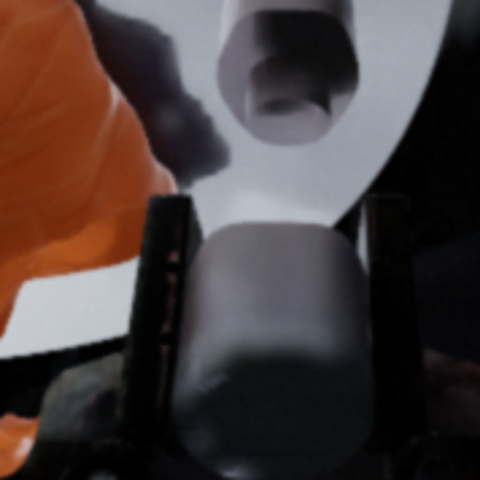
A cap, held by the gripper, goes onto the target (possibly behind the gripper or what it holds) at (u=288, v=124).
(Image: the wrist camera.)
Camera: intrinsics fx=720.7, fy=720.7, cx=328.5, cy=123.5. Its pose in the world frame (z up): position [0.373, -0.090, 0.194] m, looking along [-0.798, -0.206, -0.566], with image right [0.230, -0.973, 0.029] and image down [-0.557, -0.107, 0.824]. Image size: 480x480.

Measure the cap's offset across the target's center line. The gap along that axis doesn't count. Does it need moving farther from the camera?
Yes.

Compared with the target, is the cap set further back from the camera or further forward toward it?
Further forward

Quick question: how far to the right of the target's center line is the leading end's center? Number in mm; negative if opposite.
-2

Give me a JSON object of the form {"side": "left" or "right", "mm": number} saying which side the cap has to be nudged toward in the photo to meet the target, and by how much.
{"side": "right", "mm": 2}

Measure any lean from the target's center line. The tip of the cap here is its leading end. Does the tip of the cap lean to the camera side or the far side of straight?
It leans to the far side, by 10°.

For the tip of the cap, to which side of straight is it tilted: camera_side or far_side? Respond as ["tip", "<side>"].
["tip", "far_side"]

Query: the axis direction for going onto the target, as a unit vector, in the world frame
[0.00, 0.00, -1.00]

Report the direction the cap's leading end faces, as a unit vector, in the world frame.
[-0.17, -0.04, -0.98]

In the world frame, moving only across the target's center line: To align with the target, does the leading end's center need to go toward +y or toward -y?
-y

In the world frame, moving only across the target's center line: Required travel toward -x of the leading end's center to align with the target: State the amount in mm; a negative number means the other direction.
+8

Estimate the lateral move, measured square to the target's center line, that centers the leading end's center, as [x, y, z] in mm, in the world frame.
[-8.3, -3.3, 0.0]

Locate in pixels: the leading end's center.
(277, 302)

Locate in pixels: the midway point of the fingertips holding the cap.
(279, 217)

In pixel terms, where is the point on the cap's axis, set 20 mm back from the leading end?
(274, 421)

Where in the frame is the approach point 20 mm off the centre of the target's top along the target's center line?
(288, 208)

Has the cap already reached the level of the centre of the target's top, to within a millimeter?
No

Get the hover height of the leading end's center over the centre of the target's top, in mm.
42 mm

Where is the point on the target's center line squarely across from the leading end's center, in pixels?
(287, 320)

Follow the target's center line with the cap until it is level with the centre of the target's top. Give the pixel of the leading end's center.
(280, 100)

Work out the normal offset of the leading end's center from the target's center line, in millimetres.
9 mm
